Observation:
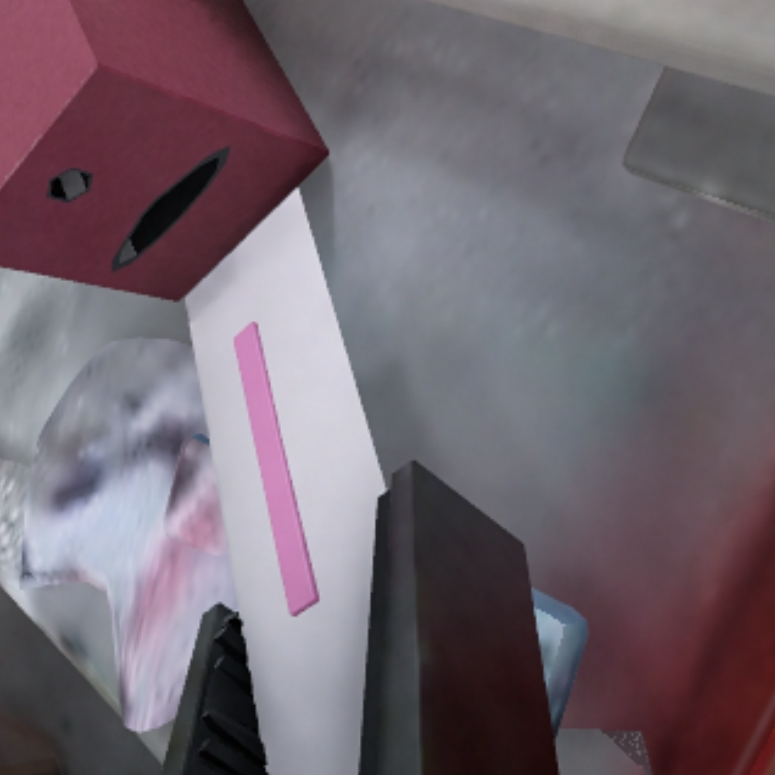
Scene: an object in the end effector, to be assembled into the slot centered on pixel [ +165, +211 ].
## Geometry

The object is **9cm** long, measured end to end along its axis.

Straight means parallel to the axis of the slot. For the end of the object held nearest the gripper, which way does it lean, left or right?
left

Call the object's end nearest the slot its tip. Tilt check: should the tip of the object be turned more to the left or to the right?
left

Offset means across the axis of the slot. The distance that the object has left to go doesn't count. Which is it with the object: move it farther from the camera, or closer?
Move it farther from the camera, 8.8 mm.

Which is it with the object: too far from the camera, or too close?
Too close to the camera, 8.8 mm.

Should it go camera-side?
No.

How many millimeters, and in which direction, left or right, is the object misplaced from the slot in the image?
9.3 mm, right

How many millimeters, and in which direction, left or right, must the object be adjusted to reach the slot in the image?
9.3 mm, left

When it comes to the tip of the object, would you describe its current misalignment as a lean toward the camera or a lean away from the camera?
Away

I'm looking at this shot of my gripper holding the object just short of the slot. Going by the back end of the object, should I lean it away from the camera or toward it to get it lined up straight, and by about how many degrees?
Away from the camera, 13°
